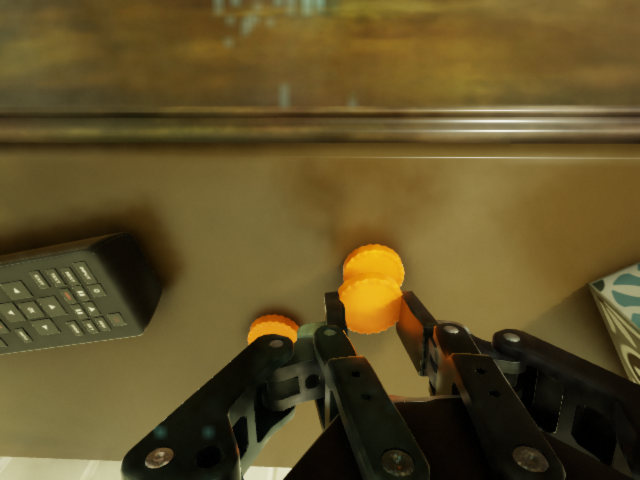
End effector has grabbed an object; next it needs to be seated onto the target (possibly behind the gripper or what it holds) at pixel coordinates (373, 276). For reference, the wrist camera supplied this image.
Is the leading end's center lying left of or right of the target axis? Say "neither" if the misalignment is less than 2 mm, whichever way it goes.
Left
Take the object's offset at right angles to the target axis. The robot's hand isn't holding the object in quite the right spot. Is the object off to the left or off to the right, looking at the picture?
It's off to the left.
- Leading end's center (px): (368, 299)
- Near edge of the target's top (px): (370, 250)
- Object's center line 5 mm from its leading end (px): (369, 305)
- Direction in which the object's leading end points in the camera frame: [-0.03, -0.45, 0.89]
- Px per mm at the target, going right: 1.9
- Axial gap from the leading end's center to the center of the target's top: 18 mm
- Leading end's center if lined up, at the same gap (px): (377, 298)
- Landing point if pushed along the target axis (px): (365, 277)
